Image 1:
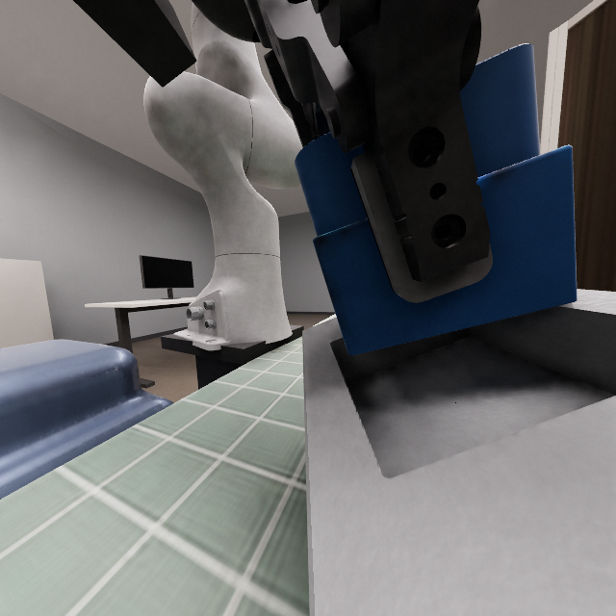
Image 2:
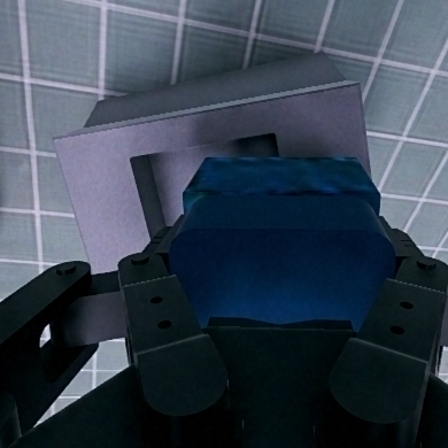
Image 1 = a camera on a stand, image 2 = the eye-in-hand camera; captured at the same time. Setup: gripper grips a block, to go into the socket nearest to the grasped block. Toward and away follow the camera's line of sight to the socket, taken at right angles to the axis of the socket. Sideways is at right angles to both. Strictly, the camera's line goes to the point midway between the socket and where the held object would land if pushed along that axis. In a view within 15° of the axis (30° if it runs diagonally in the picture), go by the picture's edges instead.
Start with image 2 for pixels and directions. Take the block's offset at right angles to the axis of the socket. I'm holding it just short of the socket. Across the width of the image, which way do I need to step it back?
To the left.

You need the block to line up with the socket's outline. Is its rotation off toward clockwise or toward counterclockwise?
It's off toward clockwise.

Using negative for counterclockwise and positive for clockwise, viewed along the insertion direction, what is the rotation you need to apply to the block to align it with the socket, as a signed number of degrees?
-9°

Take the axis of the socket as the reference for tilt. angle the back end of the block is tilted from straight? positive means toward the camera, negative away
-4°

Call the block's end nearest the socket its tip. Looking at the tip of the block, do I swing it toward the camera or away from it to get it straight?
Away
